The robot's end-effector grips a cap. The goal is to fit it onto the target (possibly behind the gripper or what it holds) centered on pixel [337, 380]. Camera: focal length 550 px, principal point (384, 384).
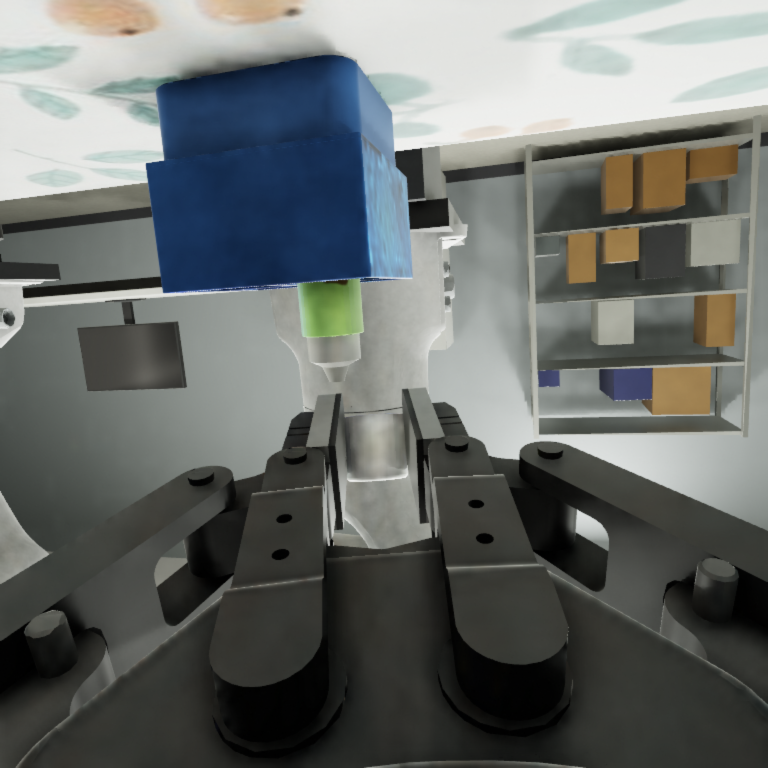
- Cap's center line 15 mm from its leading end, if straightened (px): (376, 465)
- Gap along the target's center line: 10.9 mm
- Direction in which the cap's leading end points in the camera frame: [-0.07, -0.99, 0.12]
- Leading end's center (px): (373, 416)
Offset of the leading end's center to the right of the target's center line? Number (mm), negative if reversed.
+9.7
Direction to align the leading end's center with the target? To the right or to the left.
Left
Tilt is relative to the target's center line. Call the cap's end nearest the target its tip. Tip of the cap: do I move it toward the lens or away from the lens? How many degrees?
Toward the lens, 16°
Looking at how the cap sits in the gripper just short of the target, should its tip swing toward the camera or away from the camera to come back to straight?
Its tip should swing 16° toward the camera.
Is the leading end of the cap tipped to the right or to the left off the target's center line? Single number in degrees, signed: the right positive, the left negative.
+1
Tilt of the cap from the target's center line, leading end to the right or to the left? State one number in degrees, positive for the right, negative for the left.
+1
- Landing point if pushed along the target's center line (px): (370, 379)
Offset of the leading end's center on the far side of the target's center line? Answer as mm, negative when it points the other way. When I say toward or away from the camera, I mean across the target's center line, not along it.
-2.4
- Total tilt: 16°
